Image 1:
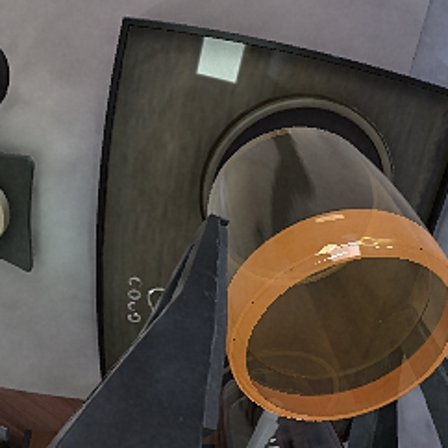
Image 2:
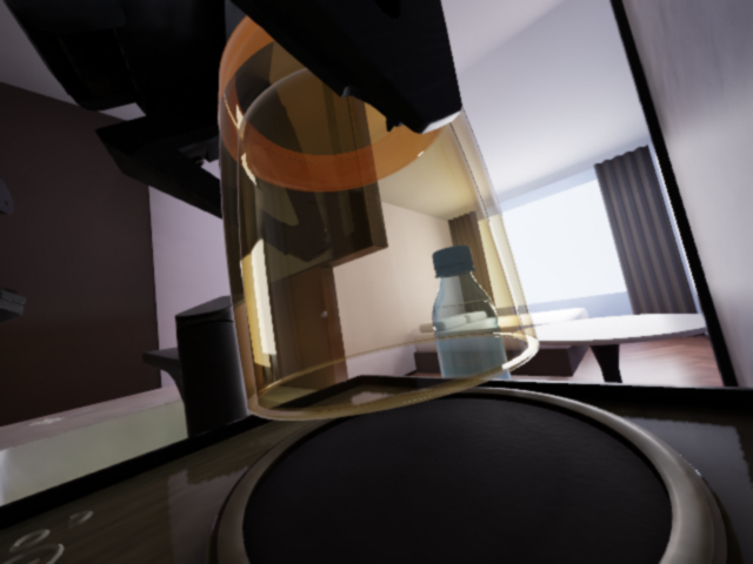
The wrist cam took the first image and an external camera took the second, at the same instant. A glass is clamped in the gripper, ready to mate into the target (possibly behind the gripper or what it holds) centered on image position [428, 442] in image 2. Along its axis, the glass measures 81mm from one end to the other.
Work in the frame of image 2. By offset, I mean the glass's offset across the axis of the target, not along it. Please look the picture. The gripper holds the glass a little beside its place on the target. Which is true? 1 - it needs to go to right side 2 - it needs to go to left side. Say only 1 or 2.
1
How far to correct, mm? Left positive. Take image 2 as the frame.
-6.2 mm
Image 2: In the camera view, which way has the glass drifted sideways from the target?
To the left
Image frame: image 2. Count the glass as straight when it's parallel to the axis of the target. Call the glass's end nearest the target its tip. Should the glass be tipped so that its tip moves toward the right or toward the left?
Its tip should move toward the left.
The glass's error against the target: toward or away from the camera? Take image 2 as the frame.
Away
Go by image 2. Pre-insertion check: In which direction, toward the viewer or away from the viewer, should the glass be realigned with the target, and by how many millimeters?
Toward the viewer, 5.0 mm
